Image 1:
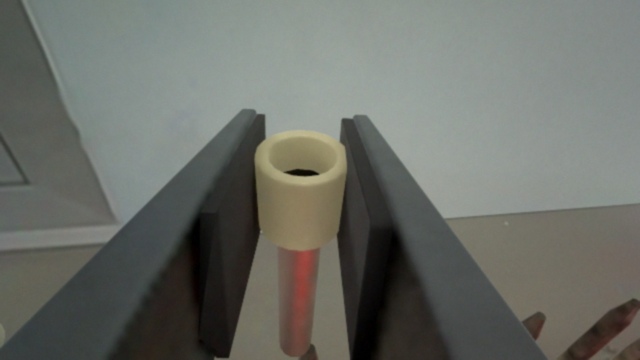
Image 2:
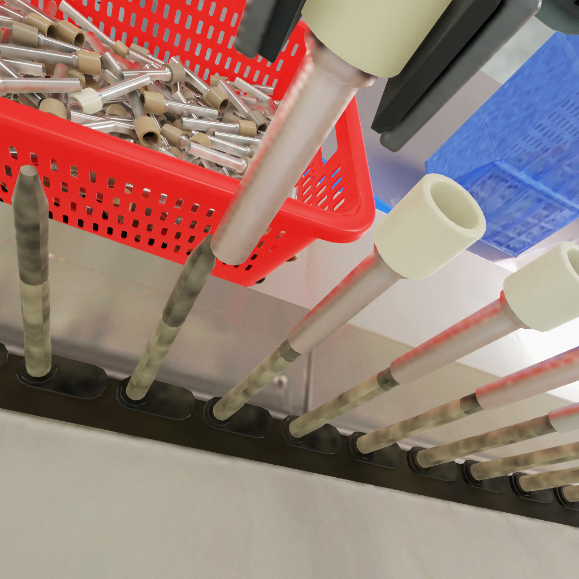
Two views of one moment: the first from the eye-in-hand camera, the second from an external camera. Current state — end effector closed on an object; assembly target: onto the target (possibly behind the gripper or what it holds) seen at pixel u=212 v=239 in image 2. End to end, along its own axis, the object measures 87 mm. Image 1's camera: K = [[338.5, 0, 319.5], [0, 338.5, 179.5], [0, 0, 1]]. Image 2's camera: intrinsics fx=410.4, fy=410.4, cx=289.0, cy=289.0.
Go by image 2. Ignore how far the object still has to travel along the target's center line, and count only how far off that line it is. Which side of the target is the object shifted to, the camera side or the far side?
The camera side, 1.7 mm.
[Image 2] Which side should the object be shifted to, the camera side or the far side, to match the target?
The far side, 1.7 mm.
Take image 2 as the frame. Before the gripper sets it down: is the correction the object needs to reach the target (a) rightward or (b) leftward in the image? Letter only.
b
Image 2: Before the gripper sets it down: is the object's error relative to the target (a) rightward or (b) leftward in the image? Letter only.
a
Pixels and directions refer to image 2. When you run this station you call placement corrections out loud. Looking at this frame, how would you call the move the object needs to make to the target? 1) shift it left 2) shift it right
1
